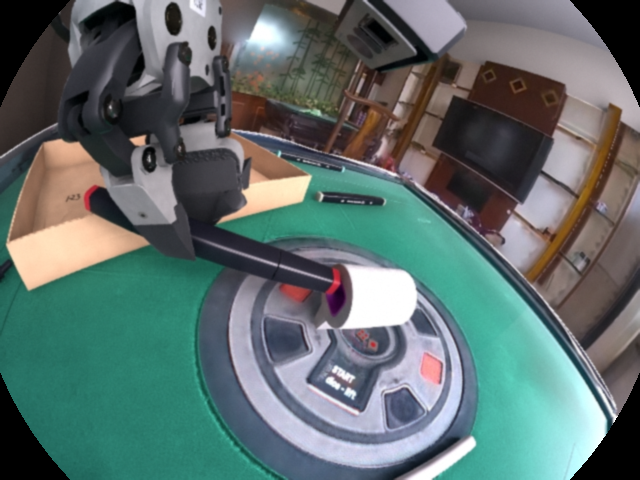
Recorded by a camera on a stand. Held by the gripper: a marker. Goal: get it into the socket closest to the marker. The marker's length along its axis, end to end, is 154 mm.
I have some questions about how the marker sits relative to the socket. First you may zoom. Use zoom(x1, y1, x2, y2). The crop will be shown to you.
zoom(250, 240, 390, 380)
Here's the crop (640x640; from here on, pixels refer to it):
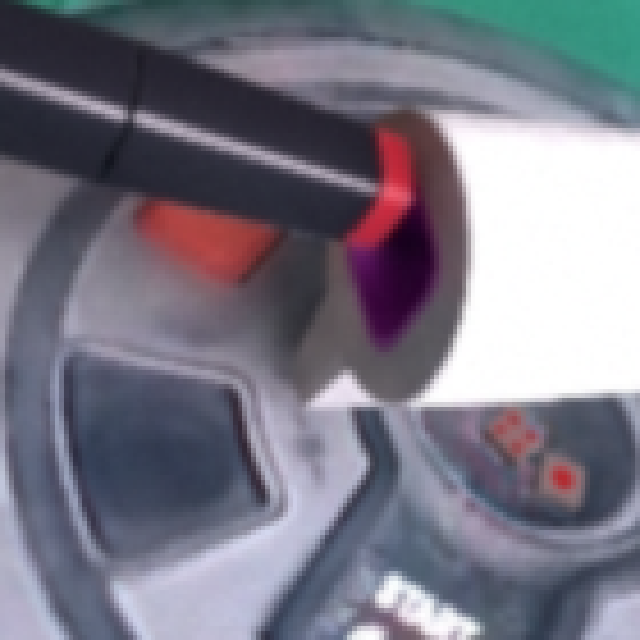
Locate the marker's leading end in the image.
[391, 194]
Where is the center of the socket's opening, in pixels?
[389, 256]
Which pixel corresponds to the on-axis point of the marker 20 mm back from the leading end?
[248, 152]
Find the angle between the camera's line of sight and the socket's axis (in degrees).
61.8
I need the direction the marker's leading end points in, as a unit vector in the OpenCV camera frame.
[0.89, 0.32, 0.33]
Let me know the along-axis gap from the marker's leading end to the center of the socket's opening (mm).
1
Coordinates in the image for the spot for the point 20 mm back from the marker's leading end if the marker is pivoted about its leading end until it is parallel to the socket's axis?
[244, 183]
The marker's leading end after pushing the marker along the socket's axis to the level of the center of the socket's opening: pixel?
[399, 194]
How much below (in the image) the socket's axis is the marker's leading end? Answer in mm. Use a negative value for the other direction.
-8
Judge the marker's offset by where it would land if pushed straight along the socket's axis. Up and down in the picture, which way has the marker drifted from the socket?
Up
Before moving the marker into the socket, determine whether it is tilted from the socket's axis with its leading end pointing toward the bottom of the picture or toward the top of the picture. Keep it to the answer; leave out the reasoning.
down
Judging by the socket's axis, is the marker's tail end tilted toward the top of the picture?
yes
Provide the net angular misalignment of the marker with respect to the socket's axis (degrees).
11.0
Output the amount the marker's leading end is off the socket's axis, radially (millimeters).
8
